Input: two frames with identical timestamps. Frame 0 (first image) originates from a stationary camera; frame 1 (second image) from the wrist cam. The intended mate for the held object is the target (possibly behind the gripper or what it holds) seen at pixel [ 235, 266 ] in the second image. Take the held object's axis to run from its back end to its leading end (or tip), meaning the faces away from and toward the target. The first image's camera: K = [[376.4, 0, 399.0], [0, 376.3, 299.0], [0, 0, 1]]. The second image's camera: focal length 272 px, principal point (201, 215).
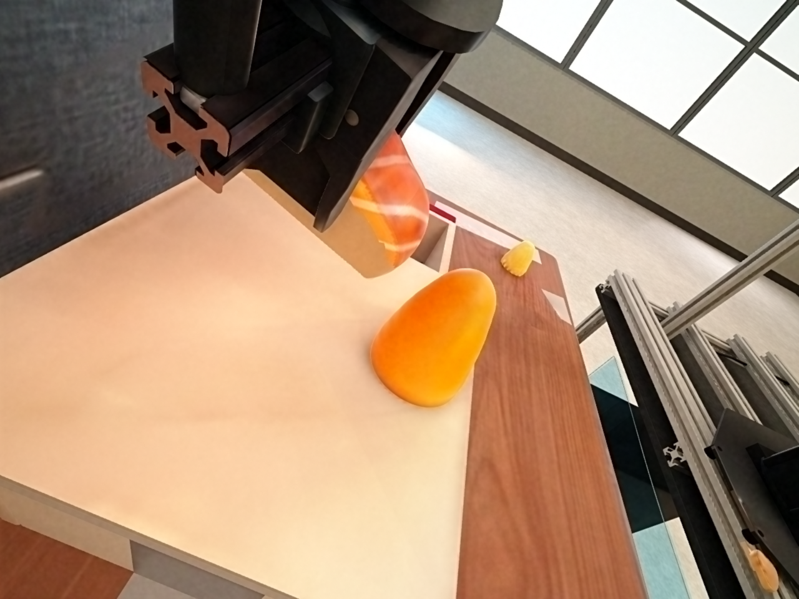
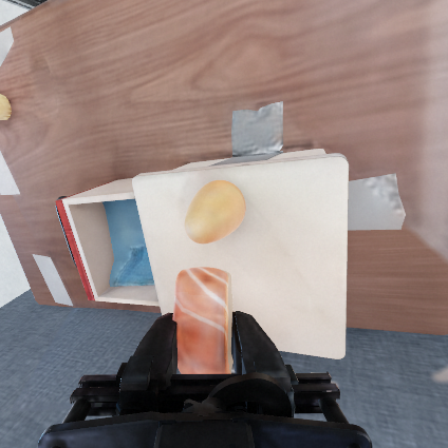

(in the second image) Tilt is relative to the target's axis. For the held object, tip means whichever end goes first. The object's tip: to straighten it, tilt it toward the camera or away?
Toward, by 19°.
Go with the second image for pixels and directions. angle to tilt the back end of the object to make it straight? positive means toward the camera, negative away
-19°
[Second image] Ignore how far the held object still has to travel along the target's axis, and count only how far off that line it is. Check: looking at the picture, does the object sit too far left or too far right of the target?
Too far left
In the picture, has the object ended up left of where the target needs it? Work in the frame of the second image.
Yes
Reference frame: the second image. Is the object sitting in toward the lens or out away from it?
out
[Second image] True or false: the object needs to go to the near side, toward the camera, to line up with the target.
True
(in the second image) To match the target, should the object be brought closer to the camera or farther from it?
Closer
